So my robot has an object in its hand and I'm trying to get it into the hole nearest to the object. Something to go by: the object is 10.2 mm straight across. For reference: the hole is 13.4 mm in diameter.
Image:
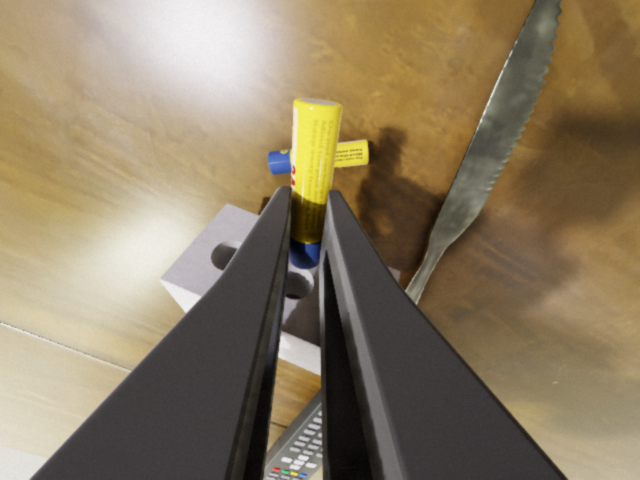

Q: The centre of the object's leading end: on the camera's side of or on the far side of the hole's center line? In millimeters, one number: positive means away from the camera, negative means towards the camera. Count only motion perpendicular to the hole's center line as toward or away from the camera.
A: 0.5
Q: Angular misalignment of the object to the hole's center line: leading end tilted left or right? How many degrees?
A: right, 5 degrees
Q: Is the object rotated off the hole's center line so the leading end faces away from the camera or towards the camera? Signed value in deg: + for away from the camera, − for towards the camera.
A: -17
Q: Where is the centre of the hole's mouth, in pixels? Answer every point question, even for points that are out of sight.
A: [295, 281]
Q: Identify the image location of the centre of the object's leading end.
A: [304, 261]
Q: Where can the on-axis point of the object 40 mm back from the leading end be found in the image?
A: [316, 123]
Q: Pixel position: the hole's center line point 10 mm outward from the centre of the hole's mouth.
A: [297, 268]
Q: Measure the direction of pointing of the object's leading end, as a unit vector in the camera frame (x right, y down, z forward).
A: [-0.10, 0.80, 0.59]
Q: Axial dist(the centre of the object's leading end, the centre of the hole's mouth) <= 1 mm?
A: no
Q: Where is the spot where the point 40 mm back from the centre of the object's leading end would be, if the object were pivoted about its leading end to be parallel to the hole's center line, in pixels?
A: [329, 149]
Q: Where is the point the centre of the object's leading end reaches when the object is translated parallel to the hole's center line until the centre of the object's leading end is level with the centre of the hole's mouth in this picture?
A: [300, 281]
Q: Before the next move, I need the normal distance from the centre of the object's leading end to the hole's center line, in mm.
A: 1.7 mm
